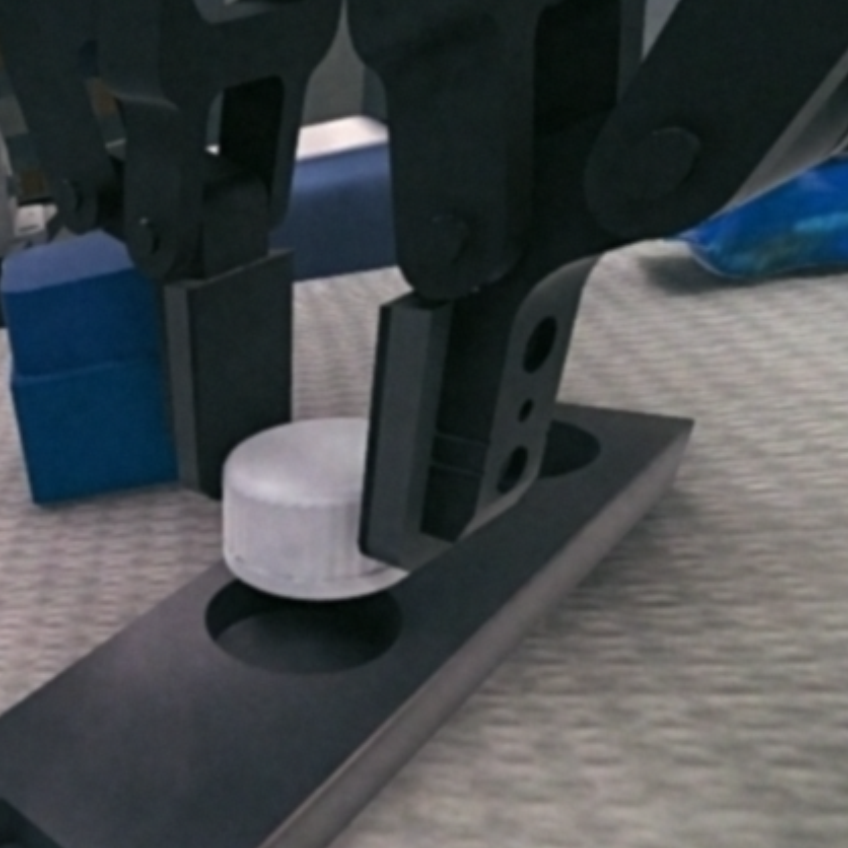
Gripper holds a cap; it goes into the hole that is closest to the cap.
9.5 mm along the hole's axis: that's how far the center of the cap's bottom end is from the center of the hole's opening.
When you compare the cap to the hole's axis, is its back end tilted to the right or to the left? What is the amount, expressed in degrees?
Left, 1°

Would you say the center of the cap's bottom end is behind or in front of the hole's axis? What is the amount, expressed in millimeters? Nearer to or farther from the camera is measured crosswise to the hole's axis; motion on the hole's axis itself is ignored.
Behind, 6.9 mm
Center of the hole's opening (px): (299, 614)
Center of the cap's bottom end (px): (318, 548)
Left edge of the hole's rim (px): (205, 612)
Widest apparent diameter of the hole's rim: 198 px
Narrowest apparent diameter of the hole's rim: 110 px
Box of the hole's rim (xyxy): [205, 564, 402, 674]
